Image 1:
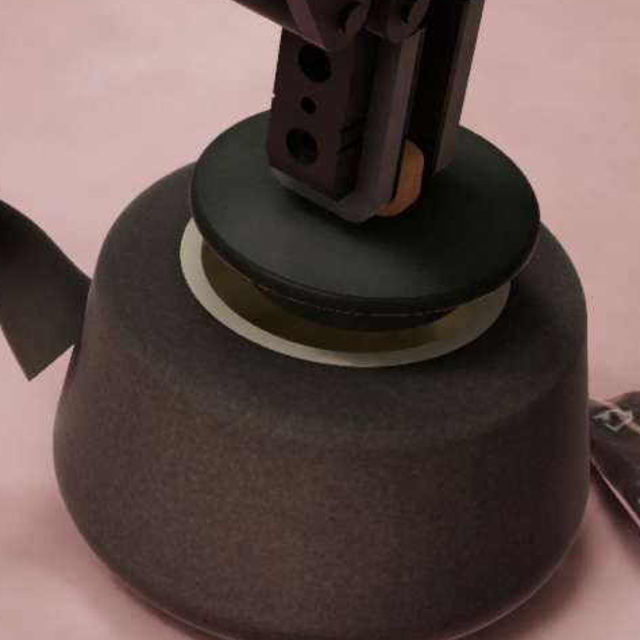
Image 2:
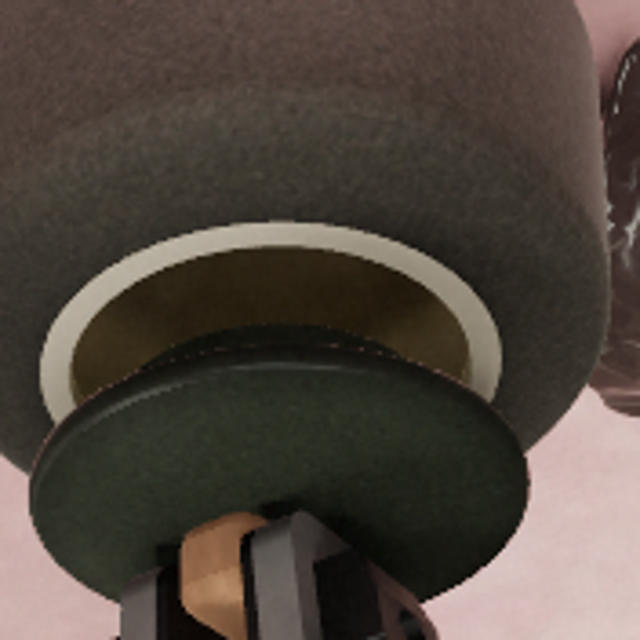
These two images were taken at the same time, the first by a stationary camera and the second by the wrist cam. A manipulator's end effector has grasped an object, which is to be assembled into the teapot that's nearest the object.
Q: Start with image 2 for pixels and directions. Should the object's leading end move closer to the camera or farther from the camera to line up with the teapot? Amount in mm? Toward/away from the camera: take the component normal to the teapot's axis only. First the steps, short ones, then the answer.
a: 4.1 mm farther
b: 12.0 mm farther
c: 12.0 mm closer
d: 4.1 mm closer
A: Image 2: leading end at (273, 429), teapot at (269, 387)
Image 1: leading end at (358, 258), teapot at (345, 261)
Let g be the gap along the axis, d the offset away from image 2's camera, and s the offset to the right in image 2
s ≈ 0.2 mm
In image 2 it looks 5.3 mm out along the axis: 0.79 g + 0.61 d = 5.3
In image 1 it looks 0.8 mm out along the axis: 0.81 g - 0.53 d + 0.27 s = 0.8
Solving: g = 3.6 mm, d = 4.1 mm
Answer: d
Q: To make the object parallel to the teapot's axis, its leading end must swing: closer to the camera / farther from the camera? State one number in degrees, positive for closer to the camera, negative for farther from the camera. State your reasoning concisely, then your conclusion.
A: Leading end at (273, 429)
10 mm back along its center line: (276, 496)
If it were straight, that would be at (276, 496)
The difference has a component of 0.0 px closer to the camera
At about 4.46 px/mm, that's 0.0 / 4.46 = 0.0 mm
Its back end leans asin(0.0 / 10) = 0° that way
Answer: 0
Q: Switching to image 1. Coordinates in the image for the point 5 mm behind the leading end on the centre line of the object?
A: (361, 234)
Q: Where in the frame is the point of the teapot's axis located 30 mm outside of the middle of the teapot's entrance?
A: (363, 119)
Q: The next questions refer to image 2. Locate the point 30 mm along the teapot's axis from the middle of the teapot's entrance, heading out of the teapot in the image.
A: (280, 602)
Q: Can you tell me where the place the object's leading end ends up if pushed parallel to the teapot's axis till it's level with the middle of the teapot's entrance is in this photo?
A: (272, 406)
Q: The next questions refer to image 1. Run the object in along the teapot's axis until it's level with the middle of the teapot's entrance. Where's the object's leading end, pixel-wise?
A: (356, 274)
